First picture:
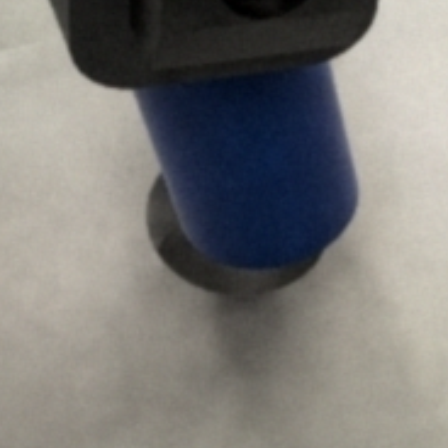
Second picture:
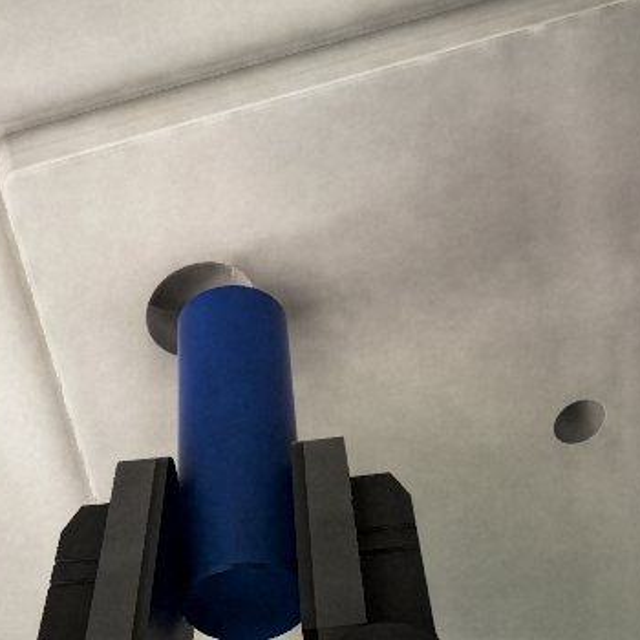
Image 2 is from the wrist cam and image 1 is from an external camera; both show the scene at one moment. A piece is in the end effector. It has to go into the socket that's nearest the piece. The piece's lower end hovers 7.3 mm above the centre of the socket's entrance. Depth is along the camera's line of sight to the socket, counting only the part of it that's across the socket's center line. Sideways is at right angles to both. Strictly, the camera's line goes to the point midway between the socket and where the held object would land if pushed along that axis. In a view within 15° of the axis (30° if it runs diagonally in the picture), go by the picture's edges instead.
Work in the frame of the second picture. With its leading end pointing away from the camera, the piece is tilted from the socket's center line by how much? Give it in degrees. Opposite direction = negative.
-6
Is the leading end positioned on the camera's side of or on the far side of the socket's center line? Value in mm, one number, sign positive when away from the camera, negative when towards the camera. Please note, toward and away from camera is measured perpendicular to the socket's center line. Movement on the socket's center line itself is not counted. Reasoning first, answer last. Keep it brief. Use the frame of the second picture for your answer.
The second picture: leading end at [232, 323], socket at [201, 311]
The first picture: leading end at [270, 202], socket at [240, 214]
Let g be the gap along the axis, d the offset away from the second picture's camera, and s the offset to the right in the second picture
s ≈ 3.4 mm
In the second picture it looks 3.4 mm out along the axis: 0.57 g + 0.82 d - 0.01 s = 3.4
In the first picture it looks 1.3 mm out along the axis: 0.47 g - 0.44 d - 0.76 s = 1.3
Solving: g = 7.4 mm, d = -0.9 mm
=> -0.9
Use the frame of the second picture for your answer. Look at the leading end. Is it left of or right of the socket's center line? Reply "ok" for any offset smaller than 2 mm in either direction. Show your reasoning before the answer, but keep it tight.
Leading end at [232, 323], socket at [201, 311]
Gap along the axis ≈ 7.3 mm
Pushed straight in, it lands at [220, 297]
Its miss has a component of 22.5 px right
Scale that way ≈ 6.64 px/mm
Offset = 22.5 / 6.64 = 3.4 mm
=> right
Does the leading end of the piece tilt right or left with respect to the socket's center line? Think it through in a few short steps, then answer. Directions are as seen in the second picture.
Leading end at [232, 323]
30 mm back along its center line: [239, 483]
If it were straight, that would be at [289, 448]
The difference has a component of 60.0 px left
At about 7.73 px/mm, that's 60.0 / 7.73 = 7.8 mm
Its rear end leans asin(7.8 / 30) = 15° that way, so its leading end points right
=> right
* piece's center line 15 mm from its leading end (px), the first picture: [237, 91]
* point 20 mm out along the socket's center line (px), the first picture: [246, 104]
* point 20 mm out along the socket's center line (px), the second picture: [234, 387]
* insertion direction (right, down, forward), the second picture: [-0.20, -0.49, 0.85]
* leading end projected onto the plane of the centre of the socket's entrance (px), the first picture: [267, 239]
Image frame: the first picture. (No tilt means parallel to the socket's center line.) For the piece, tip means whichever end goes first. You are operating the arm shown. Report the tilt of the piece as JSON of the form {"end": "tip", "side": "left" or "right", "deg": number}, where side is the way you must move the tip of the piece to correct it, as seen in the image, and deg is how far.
{"end": "tip", "side": "left", "deg": 13}
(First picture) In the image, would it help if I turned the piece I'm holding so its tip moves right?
No
